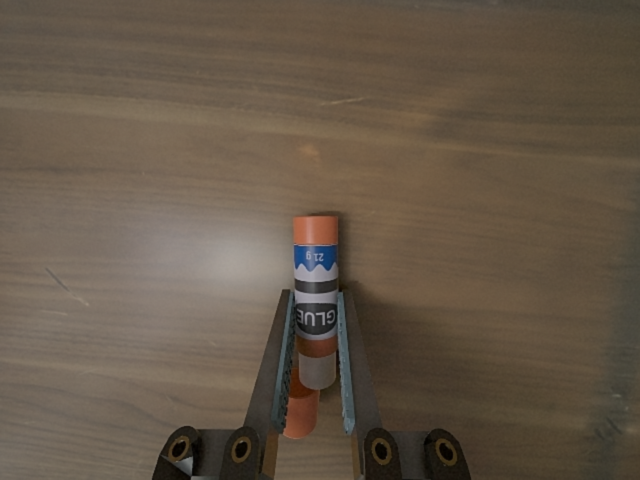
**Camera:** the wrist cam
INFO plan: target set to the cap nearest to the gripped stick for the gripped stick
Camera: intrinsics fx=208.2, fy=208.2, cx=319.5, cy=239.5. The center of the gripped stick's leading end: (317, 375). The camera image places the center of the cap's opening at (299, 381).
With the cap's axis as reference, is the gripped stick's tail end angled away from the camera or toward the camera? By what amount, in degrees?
Toward, 1°
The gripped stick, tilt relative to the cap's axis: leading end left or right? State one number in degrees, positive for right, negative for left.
+5
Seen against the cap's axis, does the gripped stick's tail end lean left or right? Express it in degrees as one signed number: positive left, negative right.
+5
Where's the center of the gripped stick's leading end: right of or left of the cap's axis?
Right
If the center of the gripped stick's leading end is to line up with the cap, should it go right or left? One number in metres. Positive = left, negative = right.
+0.011
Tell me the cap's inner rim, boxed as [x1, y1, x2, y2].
[280, 368, 317, 396]
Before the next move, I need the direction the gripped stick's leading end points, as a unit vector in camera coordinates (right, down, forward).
[0.01, 1.00, 0.08]
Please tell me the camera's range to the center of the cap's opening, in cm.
15.6 cm
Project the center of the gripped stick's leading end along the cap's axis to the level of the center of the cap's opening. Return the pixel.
(317, 380)
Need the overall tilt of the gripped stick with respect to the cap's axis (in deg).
5°
